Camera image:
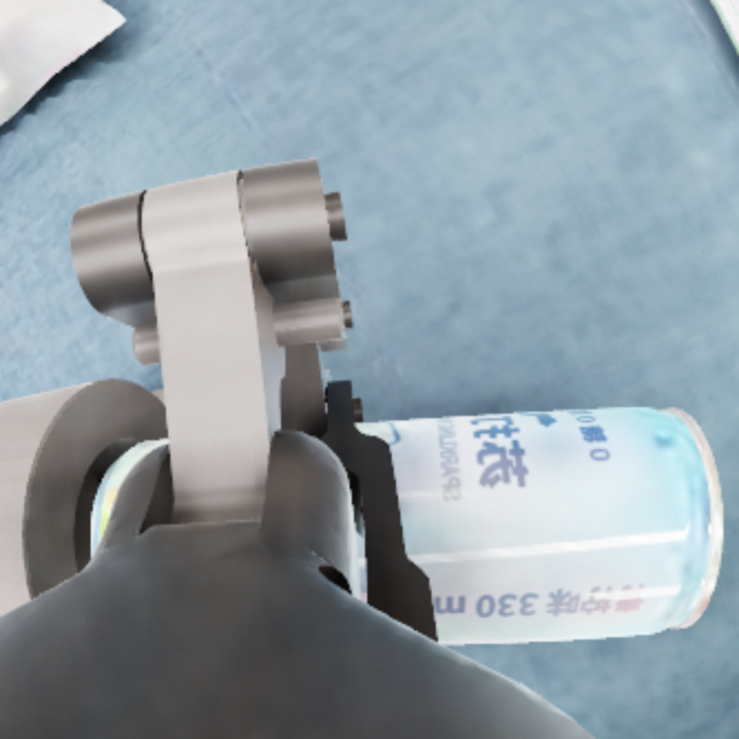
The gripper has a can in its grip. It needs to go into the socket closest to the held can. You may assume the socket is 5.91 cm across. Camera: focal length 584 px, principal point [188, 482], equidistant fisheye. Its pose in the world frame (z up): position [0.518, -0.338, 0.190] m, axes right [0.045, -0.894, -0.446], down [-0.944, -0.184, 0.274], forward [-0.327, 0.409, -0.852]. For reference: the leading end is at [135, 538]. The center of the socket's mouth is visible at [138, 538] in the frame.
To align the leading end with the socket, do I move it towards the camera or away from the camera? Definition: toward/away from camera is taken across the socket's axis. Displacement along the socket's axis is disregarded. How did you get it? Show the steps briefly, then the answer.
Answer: Leading end at [135, 538], socket at [138, 538]
Gap along the axis ≈ 2.4 mm
Pushed straight in, it lands at [128, 538]
Its miss has a component of 9.9 px towards the camera
Scale that way ≈ 1.93 px/mm
Offset = 9.9 / 1.93 = 5.1 mm
Final answer: Away
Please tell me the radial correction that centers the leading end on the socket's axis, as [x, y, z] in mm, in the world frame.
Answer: [-1.6, -0.4, -4.8]
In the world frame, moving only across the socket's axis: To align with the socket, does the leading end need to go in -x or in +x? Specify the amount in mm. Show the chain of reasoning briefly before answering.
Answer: Move down in the image ≈ -0.1 mm, along [-0.91, -0.25, 0.34]
Move away from the camera ≈ 5.1 mm, along [-0.33, -0.09, -0.94]
x: -0.1 × -0.91 + 5.1 × -0.33 = -1.6 mm
Final answer: -x, 1.6 mm
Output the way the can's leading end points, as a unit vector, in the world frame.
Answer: [-0.22, 0.97, 0.08]
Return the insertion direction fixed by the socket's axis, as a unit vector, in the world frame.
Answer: [-0.26, 0.97, 0.00]
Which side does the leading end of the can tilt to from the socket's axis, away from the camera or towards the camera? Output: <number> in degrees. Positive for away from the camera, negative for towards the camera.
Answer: -5
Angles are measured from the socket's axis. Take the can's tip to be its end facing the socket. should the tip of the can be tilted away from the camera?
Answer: yes
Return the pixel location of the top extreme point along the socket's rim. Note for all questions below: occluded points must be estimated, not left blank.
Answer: [136, 439]
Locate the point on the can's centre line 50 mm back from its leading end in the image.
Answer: [308, 535]
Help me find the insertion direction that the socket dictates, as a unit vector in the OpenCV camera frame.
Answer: [-0.87, 0.07, 0.48]
